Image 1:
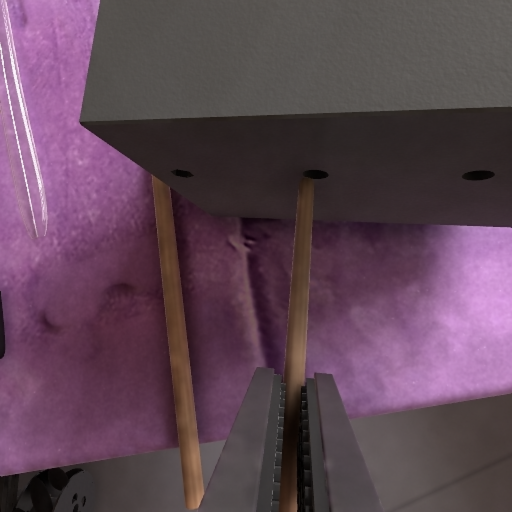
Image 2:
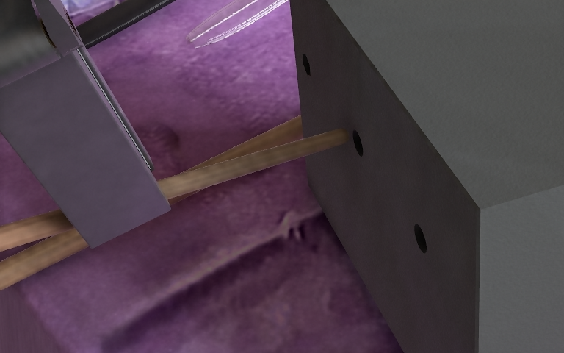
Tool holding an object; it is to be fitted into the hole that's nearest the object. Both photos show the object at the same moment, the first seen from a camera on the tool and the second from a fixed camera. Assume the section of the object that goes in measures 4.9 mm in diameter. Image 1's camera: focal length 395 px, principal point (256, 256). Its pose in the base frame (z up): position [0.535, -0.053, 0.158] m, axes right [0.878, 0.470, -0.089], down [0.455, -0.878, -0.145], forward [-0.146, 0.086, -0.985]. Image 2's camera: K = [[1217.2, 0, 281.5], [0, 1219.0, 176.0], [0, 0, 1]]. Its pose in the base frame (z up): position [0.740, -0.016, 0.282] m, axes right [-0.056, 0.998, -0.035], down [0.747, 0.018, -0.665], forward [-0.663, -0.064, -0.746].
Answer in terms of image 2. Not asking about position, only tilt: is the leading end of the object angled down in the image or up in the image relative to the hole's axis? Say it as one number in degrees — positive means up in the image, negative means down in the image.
1

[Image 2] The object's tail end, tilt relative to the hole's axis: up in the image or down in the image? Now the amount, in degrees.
1° down

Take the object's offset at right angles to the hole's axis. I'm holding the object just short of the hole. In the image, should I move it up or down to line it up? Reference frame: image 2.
down

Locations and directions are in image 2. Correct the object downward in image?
Yes

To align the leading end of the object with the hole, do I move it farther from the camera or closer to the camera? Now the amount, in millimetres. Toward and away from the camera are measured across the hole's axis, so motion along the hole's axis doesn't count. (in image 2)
0.1 mm closer

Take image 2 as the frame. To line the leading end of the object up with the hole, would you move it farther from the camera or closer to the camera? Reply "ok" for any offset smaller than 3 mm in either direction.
ok

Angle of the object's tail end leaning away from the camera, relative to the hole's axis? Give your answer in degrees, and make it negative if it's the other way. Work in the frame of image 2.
-1

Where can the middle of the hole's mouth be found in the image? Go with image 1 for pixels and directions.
(315, 174)

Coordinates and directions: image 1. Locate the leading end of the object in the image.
(306, 178)

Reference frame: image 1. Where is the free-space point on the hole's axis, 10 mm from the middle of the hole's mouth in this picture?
(312, 209)

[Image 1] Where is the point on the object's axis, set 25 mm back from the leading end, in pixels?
(300, 270)

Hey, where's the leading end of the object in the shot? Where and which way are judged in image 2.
(348, 134)

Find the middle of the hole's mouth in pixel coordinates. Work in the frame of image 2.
(357, 143)

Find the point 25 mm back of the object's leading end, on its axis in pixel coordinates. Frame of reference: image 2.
(256, 161)

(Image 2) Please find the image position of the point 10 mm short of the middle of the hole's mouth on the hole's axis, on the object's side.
(321, 153)

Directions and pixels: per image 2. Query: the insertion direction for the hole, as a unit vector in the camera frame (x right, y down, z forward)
[0.94, -0.27, 0.19]

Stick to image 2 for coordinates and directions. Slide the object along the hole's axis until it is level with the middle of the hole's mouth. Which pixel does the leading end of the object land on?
(354, 132)

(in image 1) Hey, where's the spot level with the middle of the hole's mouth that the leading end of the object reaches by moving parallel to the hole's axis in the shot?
(307, 171)

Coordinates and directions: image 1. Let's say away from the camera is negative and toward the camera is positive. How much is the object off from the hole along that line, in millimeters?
+1.9 mm

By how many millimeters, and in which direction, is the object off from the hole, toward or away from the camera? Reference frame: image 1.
1.9 mm toward the camera

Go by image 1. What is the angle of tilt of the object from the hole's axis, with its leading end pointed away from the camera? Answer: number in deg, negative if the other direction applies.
0
